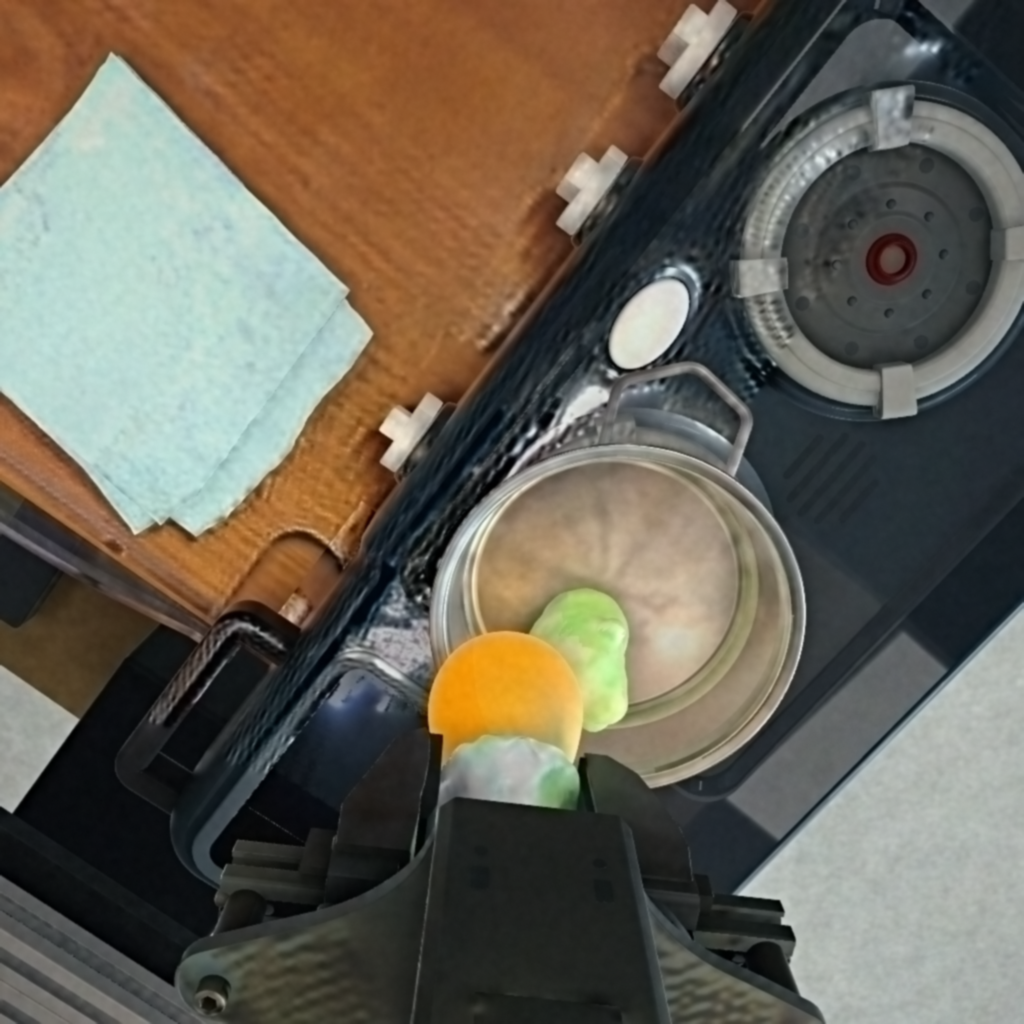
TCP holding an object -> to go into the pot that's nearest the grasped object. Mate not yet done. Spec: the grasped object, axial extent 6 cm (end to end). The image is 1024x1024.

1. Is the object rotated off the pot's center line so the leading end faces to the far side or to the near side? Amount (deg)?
near side, 1°
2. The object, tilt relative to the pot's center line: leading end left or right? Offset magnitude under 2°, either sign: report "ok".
ok
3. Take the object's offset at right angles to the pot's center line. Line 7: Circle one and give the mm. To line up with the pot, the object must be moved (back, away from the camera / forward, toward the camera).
Forward, toward the camera, 12 mm
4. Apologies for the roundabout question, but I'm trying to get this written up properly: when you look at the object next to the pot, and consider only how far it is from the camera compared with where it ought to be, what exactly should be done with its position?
Move it closer to the camera
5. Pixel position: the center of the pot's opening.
(617, 628)
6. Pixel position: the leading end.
(505, 693)
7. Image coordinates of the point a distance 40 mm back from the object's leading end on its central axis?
(505, 780)
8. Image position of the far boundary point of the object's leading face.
(512, 754)
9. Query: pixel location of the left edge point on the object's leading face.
(436, 699)
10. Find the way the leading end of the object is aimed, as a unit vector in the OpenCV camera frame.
[-0.01, -0.29, 0.96]
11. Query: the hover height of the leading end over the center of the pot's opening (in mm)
8 mm
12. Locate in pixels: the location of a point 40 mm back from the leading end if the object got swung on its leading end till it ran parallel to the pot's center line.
(501, 778)
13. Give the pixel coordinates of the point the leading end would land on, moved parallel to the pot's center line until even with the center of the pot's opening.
(506, 680)
